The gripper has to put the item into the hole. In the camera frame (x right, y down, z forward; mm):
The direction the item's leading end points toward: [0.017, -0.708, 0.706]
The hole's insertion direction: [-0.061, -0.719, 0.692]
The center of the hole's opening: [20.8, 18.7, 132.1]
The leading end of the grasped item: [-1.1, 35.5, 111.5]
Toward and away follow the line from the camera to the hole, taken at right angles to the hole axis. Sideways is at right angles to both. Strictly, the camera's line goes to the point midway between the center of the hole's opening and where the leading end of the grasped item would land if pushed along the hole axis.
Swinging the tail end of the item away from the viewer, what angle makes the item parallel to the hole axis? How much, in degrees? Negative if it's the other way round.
2
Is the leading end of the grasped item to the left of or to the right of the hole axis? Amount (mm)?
23 mm left
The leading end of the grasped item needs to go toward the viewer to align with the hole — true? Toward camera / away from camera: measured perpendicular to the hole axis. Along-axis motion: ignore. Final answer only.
No
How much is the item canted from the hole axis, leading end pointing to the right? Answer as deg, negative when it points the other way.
4
